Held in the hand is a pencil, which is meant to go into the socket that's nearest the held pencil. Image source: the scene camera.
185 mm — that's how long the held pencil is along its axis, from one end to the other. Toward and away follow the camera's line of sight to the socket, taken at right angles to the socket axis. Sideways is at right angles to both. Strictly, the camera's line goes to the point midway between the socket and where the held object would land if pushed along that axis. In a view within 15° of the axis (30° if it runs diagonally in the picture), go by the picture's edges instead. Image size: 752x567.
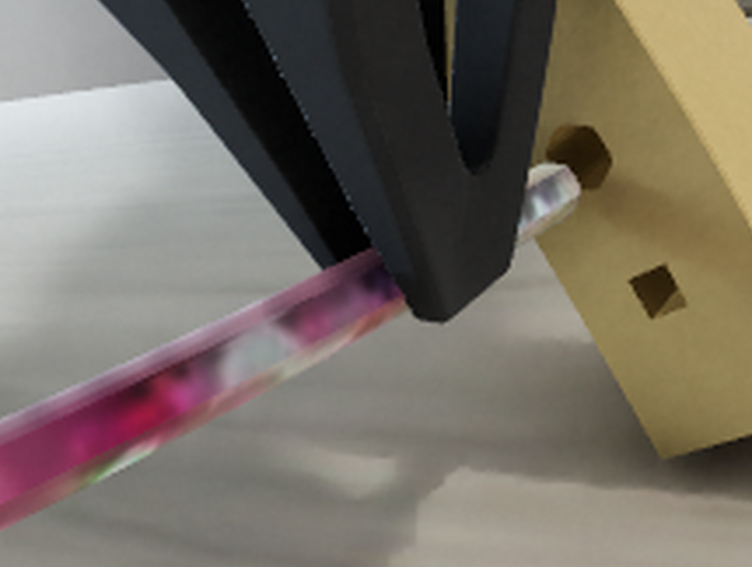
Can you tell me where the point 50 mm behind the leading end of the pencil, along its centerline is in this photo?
[299, 326]
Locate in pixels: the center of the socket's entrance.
[578, 157]
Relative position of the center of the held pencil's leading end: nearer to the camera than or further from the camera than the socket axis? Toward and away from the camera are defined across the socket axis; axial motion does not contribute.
Further
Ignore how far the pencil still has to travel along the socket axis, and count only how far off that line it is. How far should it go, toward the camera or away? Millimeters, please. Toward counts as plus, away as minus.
+3.5 mm
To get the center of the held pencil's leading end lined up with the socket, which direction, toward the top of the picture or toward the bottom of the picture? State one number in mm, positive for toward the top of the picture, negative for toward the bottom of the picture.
1.5
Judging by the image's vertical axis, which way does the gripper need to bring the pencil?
Up
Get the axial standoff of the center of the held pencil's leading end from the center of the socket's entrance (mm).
3.0 mm
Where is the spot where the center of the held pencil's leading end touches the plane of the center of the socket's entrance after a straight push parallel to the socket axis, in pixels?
[568, 180]
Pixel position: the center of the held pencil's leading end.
[558, 188]
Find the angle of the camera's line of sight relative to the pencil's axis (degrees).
32.9 deg
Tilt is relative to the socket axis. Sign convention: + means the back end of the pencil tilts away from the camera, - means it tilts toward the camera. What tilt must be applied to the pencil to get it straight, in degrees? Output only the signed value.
+3.8
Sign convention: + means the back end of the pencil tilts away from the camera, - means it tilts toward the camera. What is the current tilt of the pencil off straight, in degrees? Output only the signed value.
-3.8
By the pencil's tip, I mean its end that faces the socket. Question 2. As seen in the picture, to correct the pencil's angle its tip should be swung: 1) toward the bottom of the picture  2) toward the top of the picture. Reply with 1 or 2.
2
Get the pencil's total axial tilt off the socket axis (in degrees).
6.9 deg
